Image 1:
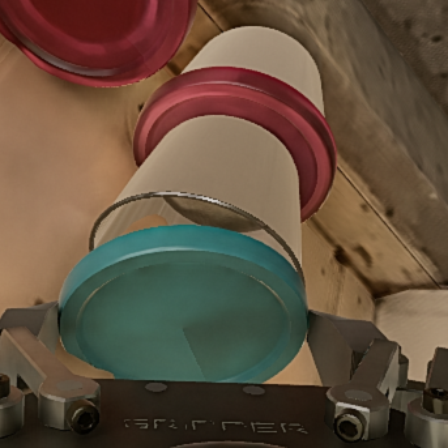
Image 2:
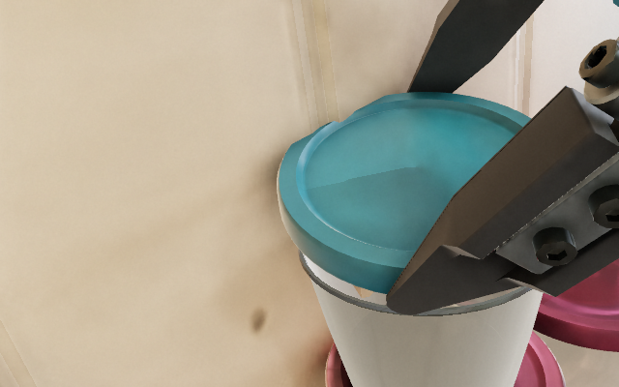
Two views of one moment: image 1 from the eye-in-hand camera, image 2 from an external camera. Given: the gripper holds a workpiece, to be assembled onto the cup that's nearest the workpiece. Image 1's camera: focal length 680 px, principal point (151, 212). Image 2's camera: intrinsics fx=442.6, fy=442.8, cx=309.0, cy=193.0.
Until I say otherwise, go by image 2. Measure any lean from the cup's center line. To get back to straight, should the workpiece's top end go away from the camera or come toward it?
Away
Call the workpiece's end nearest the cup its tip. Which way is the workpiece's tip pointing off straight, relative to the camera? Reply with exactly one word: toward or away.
away
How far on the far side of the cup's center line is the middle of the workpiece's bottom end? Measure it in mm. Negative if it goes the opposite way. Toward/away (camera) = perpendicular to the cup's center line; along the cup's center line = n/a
-0.5
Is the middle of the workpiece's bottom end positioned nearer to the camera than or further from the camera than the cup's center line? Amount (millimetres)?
0.5 mm nearer
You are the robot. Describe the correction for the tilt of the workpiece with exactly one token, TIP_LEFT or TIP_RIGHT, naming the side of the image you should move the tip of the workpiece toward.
TIP_RIGHT
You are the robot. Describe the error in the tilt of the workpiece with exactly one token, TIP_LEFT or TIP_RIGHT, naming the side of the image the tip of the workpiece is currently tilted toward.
TIP_LEFT
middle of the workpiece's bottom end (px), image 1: (182, 313)
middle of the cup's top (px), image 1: (192, 275)
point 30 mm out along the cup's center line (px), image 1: (169, 347)
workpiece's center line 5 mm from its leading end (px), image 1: (182, 325)
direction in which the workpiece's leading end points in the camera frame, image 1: [0.01, -0.68, 0.73]
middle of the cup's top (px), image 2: (419, 230)
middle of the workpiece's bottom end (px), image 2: (415, 184)
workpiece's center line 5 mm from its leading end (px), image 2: (415, 171)
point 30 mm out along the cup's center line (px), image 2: (414, 138)
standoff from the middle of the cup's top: 16.0 mm
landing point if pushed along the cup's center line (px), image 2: (418, 231)
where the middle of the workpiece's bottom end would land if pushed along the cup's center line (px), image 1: (193, 276)
